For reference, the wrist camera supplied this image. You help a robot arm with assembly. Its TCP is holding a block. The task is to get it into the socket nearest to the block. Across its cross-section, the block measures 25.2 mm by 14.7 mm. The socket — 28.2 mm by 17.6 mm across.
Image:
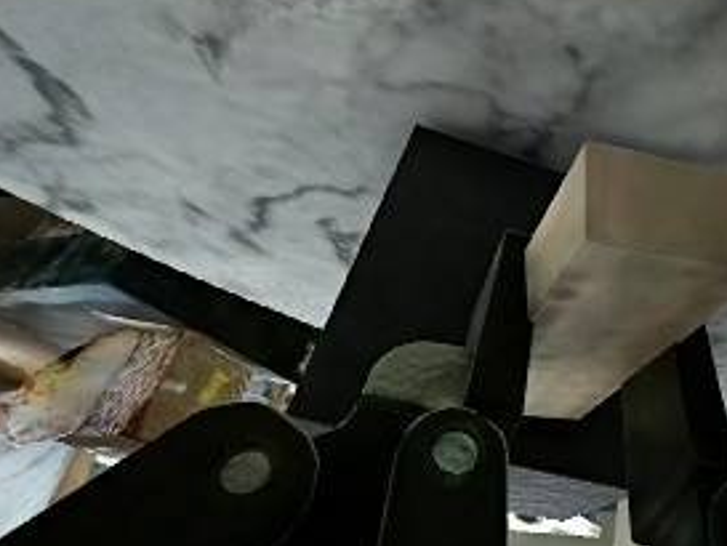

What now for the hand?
Roll the block 9° clockwise, as seen from its tail end. Then push it straight in.
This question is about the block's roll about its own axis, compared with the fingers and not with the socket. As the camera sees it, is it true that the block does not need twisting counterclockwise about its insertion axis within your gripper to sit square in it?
Yes
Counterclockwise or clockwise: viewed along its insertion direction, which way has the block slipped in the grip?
It has slipped counterclockwise in the grip.
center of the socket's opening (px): (520,389)
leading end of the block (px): (525,381)
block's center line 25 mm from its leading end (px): (559,342)
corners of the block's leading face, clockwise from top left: (472,343), (580,354), (579,420), (464,412)
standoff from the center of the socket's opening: 5 mm
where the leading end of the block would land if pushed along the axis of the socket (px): (520,387)
